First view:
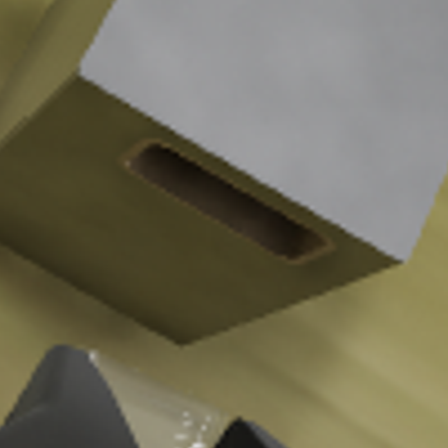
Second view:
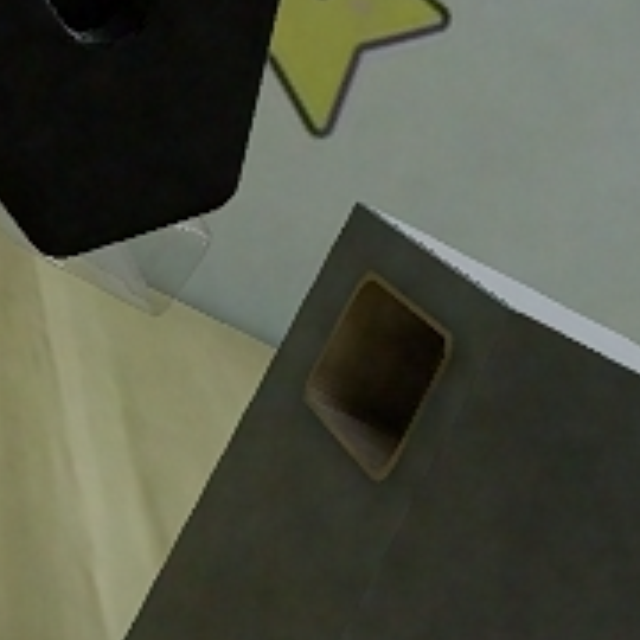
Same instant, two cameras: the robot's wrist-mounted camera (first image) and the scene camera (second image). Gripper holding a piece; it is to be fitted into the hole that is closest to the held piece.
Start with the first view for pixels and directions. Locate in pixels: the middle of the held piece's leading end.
(142, 383)
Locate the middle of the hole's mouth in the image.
(225, 203)
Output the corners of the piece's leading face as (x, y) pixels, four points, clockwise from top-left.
(50, 353), (83, 344), (234, 412), (196, 419)
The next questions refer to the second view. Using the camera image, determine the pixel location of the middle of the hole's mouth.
(373, 369)
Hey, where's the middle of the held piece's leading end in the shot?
(162, 236)
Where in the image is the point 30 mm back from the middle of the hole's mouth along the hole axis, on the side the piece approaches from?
(45, 210)
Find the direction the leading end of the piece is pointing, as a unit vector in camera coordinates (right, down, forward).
[0.75, 0.51, 0.42]
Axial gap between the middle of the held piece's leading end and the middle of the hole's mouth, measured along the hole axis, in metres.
0.021 m
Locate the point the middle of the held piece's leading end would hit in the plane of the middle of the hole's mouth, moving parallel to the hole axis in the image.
(386, 346)
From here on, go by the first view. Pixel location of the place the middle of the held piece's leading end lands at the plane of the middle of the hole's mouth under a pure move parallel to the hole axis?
(233, 200)
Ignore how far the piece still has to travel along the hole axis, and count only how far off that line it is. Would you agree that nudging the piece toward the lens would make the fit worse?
Yes
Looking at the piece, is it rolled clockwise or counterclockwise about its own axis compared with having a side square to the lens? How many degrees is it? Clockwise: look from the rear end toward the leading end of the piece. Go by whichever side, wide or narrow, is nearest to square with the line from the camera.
Clockwise, 23.0 degrees
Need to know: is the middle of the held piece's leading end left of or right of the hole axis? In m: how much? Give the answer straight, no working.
Right, 0.001 m
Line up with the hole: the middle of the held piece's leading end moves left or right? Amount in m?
Left, 0.001 m
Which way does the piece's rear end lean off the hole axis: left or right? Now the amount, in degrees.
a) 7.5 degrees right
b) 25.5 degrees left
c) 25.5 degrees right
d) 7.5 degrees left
a
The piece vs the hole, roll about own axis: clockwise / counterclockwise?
Clockwise
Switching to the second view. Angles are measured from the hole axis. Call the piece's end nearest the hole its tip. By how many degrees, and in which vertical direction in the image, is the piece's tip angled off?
2.4° down
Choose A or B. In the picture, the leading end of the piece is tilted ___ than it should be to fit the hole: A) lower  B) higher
A
